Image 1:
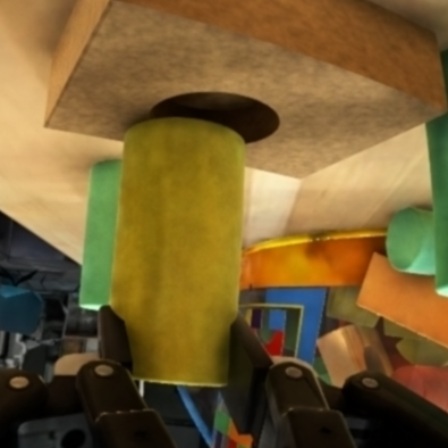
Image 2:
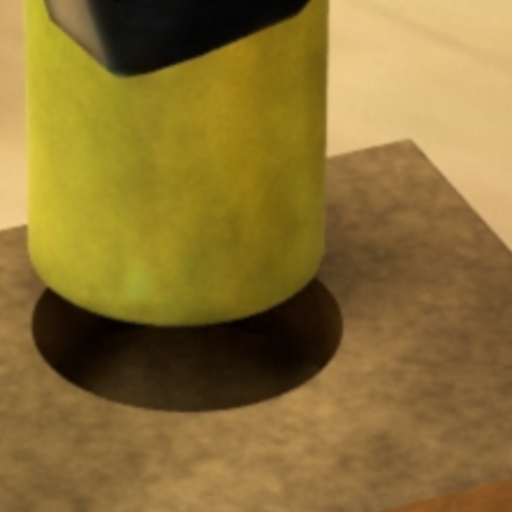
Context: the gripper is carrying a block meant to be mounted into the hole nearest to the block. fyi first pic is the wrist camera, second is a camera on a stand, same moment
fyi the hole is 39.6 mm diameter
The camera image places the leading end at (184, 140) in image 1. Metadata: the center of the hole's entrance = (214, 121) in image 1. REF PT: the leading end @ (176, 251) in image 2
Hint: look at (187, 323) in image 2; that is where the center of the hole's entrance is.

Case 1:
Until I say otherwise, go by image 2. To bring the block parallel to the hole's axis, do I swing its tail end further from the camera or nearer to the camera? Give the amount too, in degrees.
1.6° nearer
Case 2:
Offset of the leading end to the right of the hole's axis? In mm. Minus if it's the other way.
-1.5
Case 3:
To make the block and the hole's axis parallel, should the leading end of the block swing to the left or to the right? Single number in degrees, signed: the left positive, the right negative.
0.2
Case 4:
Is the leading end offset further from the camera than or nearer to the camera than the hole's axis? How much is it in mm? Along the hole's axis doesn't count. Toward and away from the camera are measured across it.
13.0 mm further
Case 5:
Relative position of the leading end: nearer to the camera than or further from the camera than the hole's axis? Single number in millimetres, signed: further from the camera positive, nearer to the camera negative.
13.0
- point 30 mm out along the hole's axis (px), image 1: (211, 218)
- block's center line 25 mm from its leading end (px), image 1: (180, 217)
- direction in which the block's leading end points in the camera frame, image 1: [0.10, -0.99, 0.13]
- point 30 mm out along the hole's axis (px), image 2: (189, 122)
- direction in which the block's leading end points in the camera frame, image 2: [-0.01, 0.85, 0.53]
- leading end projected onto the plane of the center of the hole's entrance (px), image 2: (176, 267)
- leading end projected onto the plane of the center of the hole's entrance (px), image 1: (185, 133)
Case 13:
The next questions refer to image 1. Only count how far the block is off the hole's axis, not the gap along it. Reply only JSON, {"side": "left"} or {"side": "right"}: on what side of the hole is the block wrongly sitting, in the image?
{"side": "left"}
